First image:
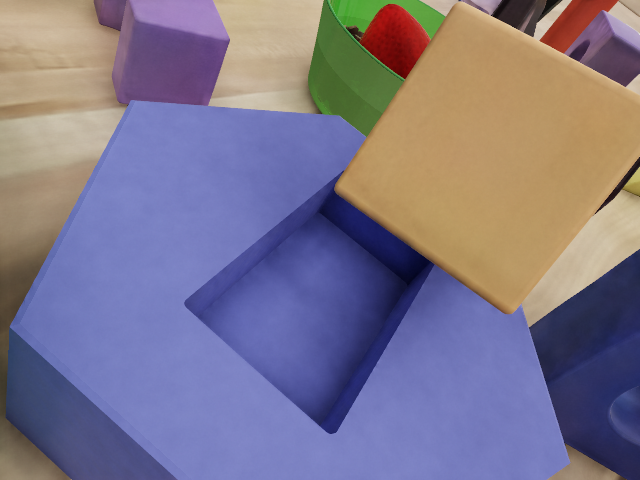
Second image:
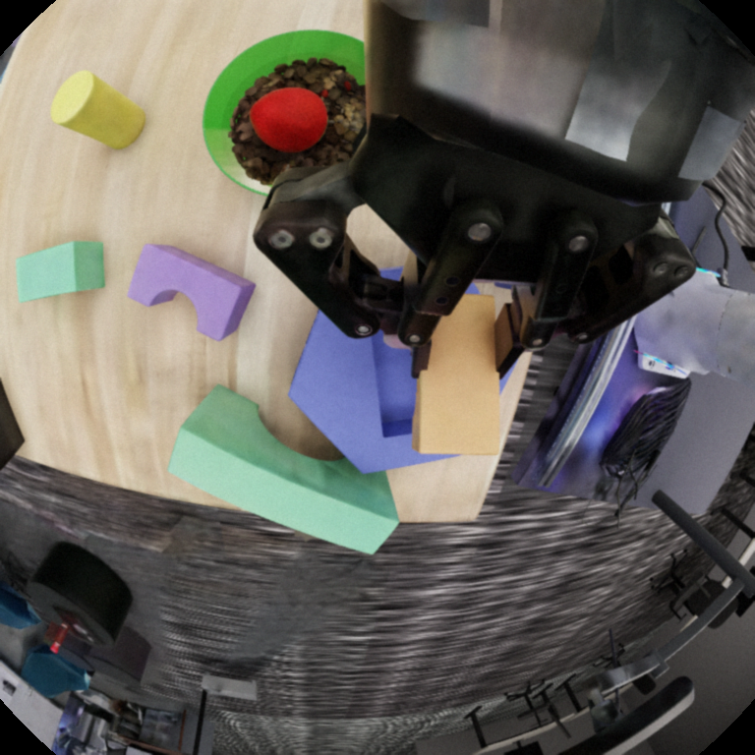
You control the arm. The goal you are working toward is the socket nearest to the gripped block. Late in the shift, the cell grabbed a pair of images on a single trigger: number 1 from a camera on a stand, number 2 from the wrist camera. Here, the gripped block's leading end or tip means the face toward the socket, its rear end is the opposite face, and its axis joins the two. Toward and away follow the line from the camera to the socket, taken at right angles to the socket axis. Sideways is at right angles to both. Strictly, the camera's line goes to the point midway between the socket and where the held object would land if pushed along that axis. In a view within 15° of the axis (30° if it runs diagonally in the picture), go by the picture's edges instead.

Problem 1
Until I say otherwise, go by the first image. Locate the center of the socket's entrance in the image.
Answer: (340, 270)
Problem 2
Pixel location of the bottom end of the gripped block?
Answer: (443, 244)
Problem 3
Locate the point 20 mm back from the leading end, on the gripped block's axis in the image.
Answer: (493, 175)
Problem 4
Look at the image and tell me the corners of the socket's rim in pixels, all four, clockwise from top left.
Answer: (179, 304), (345, 167), (446, 248), (333, 437)
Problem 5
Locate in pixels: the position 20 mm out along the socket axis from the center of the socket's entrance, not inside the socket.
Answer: (376, 224)
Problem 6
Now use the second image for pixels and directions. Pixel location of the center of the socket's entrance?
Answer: (409, 376)
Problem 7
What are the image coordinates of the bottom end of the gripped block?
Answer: (445, 382)
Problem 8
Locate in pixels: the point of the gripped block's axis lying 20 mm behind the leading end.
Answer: (452, 378)
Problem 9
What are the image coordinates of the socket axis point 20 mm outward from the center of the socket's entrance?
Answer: (417, 388)
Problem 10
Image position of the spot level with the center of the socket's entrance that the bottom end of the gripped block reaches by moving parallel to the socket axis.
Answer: (433, 369)
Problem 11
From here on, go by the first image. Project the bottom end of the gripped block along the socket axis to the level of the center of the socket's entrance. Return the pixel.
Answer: (388, 301)
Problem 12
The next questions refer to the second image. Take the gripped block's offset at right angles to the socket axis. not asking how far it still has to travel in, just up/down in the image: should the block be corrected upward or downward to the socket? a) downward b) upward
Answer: a
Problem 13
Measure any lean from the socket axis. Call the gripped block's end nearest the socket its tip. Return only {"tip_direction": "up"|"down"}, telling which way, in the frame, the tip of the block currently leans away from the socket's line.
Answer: {"tip_direction": "down"}
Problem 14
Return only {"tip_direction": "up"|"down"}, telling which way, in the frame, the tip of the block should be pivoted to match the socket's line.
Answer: {"tip_direction": "up"}
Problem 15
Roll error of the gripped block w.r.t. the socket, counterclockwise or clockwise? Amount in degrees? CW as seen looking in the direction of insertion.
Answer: 9° clockwise
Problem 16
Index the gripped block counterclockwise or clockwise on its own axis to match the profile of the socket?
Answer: counterclockwise
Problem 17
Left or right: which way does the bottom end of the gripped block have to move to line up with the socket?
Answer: left
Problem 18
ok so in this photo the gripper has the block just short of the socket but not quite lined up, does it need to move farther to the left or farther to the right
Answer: farther to the left
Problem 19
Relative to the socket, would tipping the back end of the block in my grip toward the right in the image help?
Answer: Yes
